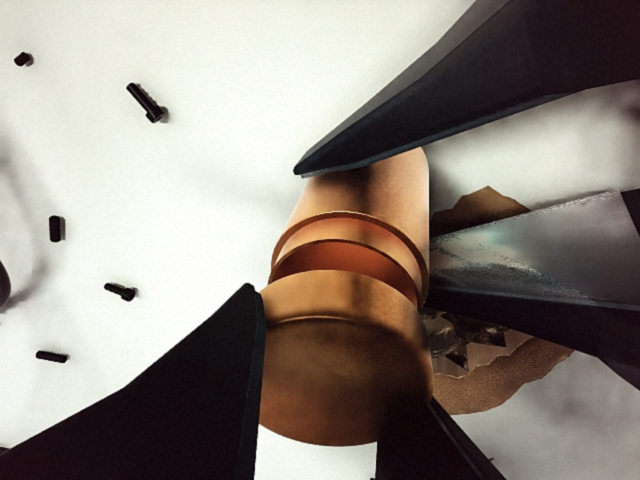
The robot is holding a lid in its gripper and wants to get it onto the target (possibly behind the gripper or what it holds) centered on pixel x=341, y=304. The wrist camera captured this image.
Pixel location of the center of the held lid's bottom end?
(331, 342)
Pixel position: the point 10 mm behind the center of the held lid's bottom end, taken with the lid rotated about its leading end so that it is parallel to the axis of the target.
(321, 387)
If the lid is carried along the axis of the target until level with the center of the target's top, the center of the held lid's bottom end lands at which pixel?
(340, 305)
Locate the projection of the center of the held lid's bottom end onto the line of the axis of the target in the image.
(332, 341)
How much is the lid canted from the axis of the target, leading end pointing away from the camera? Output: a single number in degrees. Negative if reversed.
0
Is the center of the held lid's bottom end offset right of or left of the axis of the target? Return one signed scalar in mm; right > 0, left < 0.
0
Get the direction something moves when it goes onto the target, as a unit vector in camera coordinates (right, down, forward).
[0.19, -0.54, 0.82]
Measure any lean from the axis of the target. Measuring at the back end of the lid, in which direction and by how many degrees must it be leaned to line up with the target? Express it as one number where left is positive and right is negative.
+7°
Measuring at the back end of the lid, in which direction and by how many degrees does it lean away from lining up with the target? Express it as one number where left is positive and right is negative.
-7°
